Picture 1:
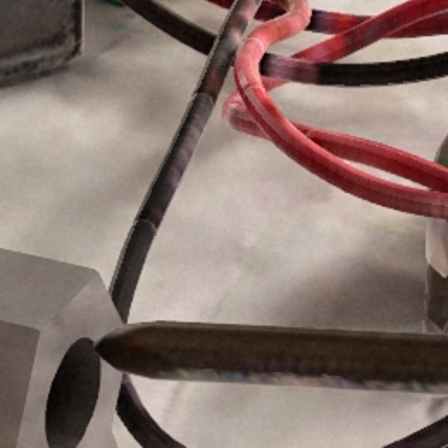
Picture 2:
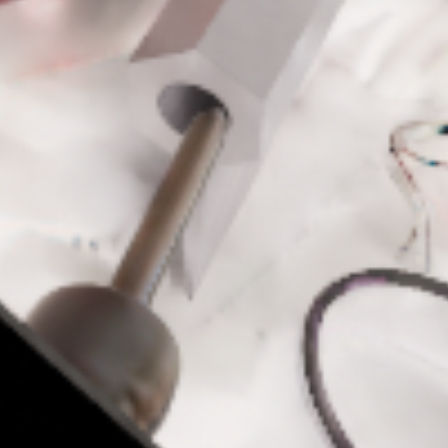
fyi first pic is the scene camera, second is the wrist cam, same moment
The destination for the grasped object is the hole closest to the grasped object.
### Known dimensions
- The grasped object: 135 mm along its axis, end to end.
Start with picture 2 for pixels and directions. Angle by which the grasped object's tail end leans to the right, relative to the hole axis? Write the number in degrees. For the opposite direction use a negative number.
+1
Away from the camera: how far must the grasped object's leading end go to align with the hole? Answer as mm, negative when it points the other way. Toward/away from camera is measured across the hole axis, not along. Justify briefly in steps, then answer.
Picture 2: leading end at (218, 112), hole at (193, 112)
Picture 1: leading end at (96, 346), hole at (73, 397)
Let g be the gap along the axis, d the offset away from picture 2's camera, and s the offset to the right in picture 2
s ≈ 3.2 mm
In picture 2 it looks -1.9 mm out along the axis: 0.74 g + 0.67 d - 0.01 s = -1.9
In picture 1 it looks -5.5 mm across the axis (down is positive): 0.72 d - 0.69 s = -5.5
Solving: g = 1.6 mm, d = -4.6 mm
=> +4.6
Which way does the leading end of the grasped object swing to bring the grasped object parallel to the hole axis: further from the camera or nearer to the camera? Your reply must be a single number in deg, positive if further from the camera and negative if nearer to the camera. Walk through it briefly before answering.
If it were straight, the grasped object would be seen about 47° from end-on
It's seen about 38° from end-on
Its tail end leans 47 - 38 = 9° nearer to the camera, so its leading end points further from the camera
=> -9
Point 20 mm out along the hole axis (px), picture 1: (250, 438)
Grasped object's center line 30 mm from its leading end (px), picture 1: (361, 365)
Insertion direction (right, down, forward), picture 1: [-0.91, -0.17, 0.38]
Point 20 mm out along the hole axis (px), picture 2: (141, 199)
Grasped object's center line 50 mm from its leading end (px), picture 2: (102, 333)
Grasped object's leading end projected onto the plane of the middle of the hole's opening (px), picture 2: (221, 105)
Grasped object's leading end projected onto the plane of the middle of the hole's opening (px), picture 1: (82, 343)
